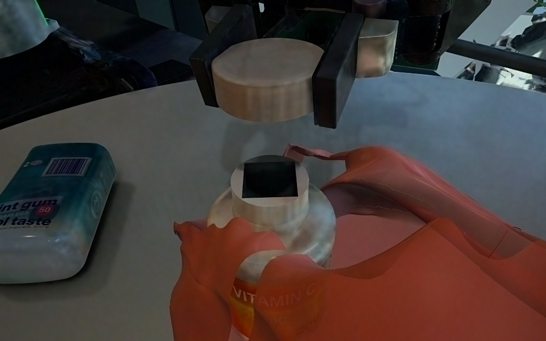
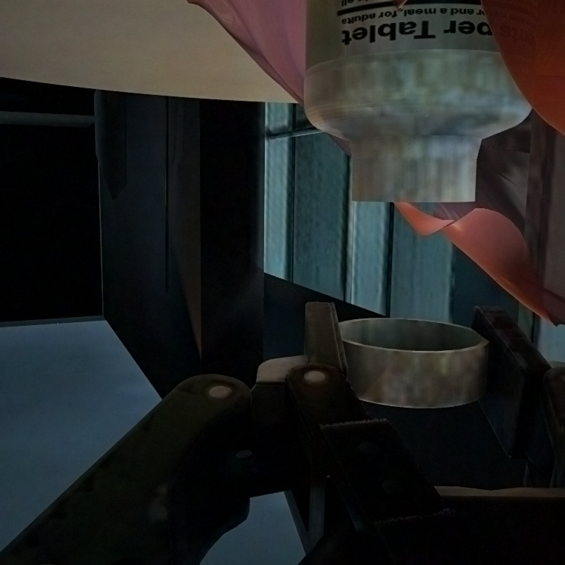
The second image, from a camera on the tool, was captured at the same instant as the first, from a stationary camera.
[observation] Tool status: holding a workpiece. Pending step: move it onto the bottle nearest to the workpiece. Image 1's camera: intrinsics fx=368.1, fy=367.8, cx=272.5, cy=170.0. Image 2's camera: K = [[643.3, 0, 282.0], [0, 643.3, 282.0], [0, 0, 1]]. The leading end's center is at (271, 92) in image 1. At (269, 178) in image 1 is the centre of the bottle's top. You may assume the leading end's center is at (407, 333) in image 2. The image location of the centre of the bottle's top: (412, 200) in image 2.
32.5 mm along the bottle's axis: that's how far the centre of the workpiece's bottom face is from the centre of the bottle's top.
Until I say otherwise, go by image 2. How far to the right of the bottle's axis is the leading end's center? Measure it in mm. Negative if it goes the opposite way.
-0.3
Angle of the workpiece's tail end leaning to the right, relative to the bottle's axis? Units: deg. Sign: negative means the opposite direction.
-1
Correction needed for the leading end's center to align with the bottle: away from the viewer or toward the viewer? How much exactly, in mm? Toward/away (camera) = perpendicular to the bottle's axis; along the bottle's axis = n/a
Away, 9.6 mm
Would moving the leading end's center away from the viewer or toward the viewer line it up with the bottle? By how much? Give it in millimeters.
Away, 9.6 mm
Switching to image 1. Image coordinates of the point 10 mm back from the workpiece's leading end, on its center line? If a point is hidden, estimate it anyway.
(270, 66)
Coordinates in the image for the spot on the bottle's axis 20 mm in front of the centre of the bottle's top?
(267, 137)
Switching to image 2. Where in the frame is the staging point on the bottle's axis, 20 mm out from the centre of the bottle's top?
(410, 278)
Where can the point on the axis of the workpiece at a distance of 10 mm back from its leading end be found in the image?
(405, 372)
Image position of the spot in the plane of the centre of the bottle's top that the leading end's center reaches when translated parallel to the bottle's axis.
(411, 201)
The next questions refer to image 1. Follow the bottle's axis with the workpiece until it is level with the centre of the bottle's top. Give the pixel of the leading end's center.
(273, 163)
